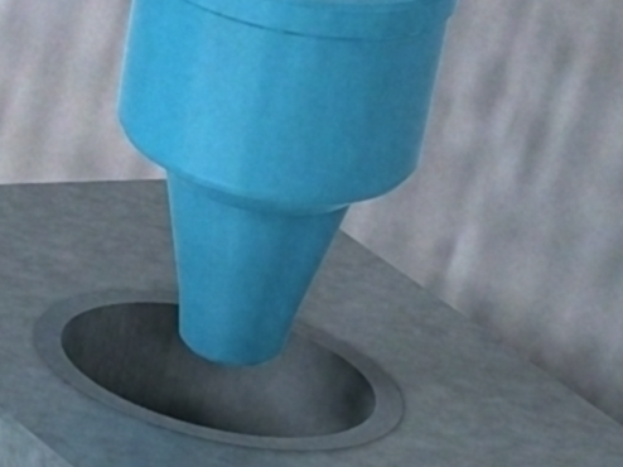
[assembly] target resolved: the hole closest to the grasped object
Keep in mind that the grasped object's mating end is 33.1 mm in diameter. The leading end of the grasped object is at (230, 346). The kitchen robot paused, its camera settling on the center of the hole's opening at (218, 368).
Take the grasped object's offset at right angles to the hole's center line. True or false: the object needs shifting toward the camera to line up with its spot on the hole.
True

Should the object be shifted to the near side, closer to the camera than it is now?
Yes

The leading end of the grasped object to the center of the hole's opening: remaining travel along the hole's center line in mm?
2 mm

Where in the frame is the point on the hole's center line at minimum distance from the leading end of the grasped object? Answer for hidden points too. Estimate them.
(222, 351)

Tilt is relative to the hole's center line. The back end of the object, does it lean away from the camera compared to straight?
No

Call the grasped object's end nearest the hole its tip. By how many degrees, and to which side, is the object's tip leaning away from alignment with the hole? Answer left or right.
3 degrees, right

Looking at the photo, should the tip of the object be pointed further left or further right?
It should be pointed further left.

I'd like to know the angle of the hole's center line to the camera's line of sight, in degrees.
69

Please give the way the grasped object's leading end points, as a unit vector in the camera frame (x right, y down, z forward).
[-0.16, 0.89, 0.43]

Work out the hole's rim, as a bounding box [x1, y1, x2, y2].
[61, 302, 375, 437]

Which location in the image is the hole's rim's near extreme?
(205, 427)

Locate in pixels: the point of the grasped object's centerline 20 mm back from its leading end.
(259, 181)
